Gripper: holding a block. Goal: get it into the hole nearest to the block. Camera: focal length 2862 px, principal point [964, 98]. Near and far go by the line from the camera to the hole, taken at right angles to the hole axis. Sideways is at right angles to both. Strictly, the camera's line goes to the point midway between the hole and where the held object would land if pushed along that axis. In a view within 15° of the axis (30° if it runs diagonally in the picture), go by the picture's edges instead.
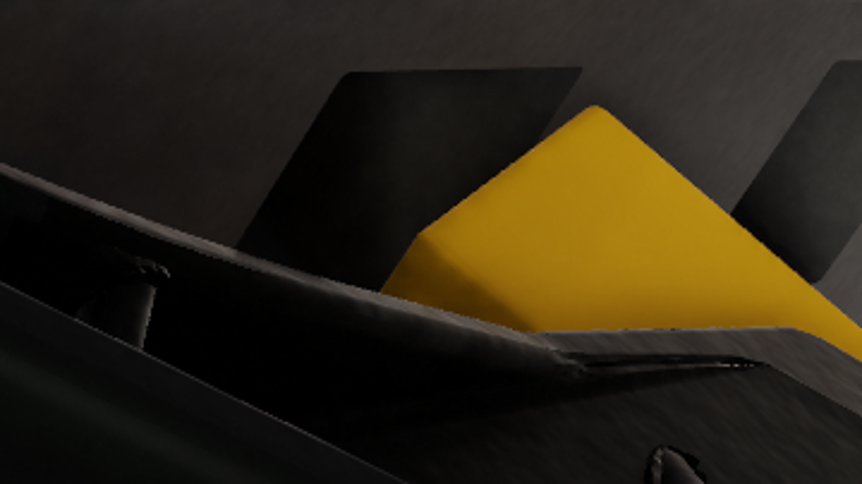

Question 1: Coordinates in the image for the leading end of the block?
[433, 274]

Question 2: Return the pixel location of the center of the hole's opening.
[373, 223]

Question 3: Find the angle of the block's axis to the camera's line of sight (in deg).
81 degrees

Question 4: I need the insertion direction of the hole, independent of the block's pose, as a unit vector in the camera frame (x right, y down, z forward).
[-0.71, -0.62, 0.33]

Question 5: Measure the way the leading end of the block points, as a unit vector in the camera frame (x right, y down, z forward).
[-0.76, -0.65, 0.06]

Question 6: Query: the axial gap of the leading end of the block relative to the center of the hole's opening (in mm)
6.2 mm

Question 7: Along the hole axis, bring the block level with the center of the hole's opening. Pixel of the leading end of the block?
[379, 220]

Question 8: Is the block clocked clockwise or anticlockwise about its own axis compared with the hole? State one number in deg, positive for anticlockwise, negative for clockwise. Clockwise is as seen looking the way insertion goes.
+13

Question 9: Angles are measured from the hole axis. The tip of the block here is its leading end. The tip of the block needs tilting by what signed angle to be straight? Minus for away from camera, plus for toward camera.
-16°
